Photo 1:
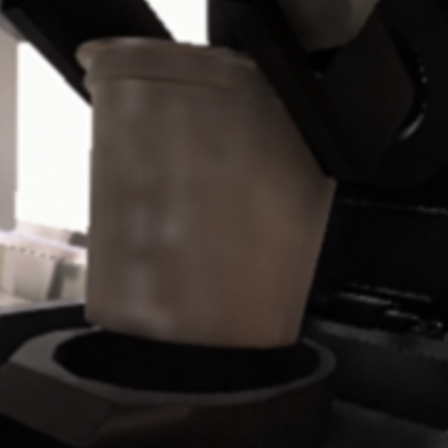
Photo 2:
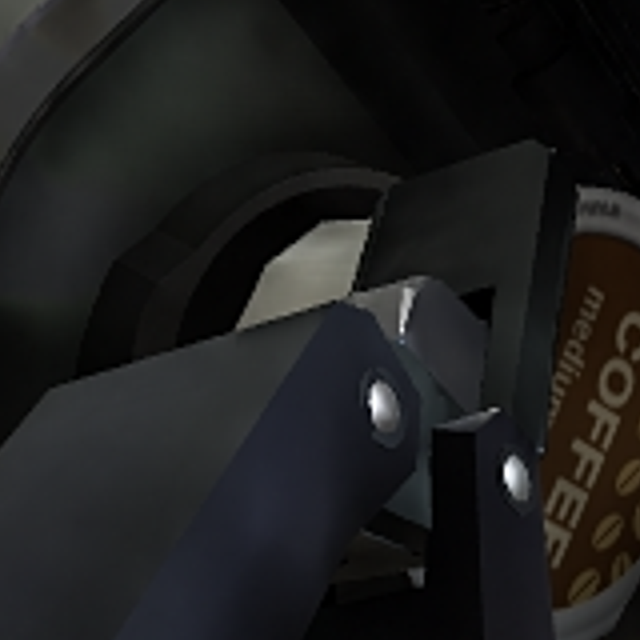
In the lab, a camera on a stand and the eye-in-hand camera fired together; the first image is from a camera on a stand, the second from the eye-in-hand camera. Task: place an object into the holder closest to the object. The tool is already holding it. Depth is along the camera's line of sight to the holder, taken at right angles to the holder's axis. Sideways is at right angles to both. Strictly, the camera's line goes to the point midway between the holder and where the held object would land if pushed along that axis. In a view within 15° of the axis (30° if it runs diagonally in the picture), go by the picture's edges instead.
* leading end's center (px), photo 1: (194, 331)
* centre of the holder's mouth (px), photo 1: (193, 354)
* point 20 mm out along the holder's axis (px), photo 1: (198, 243)
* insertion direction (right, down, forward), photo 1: [-0.07, 0.99, 0.11]
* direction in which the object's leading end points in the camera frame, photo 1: [-0.14, 0.99, -0.02]
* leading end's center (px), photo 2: (346, 356)
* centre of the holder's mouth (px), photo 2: (330, 352)
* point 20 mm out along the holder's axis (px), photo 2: (407, 396)
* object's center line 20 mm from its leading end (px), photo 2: (438, 382)
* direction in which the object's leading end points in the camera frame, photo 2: [-0.64, -0.10, 0.76]
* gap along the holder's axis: 4.1 mm
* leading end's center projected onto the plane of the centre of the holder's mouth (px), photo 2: (331, 348)
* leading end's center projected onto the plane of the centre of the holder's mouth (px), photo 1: (193, 353)
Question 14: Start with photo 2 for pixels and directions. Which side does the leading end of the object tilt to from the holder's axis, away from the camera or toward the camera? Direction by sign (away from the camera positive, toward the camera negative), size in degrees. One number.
-1
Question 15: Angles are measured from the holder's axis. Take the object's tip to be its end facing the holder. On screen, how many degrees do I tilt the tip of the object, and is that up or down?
8°, up
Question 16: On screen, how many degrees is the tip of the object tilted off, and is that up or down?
8°, down
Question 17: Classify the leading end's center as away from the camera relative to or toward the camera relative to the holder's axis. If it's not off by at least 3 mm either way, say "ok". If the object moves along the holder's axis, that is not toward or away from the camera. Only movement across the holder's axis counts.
ok
